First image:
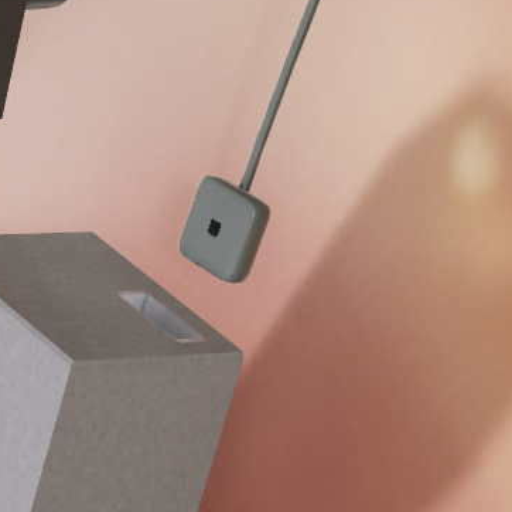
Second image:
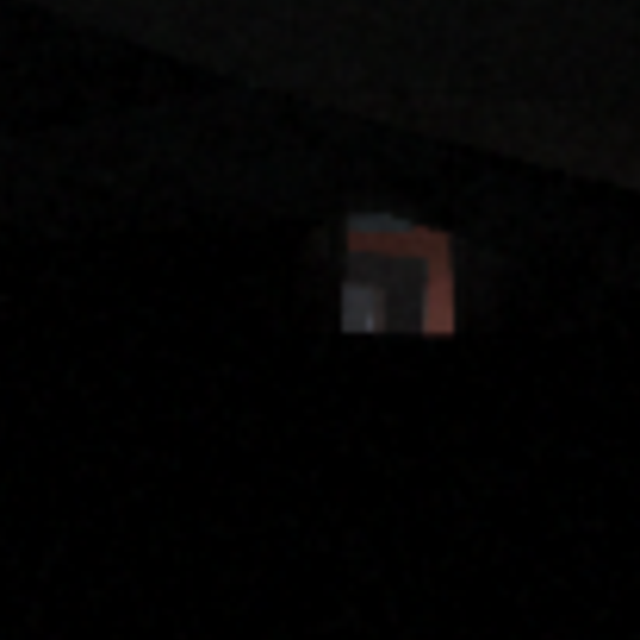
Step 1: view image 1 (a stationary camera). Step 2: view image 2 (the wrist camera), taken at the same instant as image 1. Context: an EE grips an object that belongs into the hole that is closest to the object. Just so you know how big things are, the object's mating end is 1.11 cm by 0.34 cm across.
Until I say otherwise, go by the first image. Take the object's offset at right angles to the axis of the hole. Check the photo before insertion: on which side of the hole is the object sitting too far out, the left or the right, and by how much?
The right, 4.1 mm
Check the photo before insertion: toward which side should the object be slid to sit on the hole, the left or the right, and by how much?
The left, 4.1 mm
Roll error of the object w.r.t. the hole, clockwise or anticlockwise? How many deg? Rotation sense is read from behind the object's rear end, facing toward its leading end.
Anticlockwise, 3°
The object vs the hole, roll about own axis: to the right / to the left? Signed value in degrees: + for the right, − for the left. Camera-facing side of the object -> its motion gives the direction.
3
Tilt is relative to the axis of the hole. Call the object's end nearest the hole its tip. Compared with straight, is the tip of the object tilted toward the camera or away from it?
The tip is tilted 7° toward the camera.
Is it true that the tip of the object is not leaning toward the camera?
No
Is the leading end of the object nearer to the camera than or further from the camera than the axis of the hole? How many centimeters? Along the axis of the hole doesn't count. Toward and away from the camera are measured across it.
Nearer, 0.07 cm
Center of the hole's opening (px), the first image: [160, 316]
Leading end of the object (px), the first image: [208, 270]
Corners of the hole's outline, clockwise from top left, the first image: [119, 294], [147, 293], [203, 338], [174, 339]
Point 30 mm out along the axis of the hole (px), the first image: [224, 96]
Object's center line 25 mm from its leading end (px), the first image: [279, 84]
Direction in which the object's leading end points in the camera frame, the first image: [-0.34, 0.91, 0.23]
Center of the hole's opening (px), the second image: [294, 303]
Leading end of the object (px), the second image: [348, 220]
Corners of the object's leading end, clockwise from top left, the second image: [277, 201], [419, 208], [420, 239], [275, 232]
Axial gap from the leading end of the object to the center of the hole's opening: 0.79 cm
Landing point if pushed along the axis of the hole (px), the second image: [339, 281]
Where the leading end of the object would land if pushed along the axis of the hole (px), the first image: [192, 327]
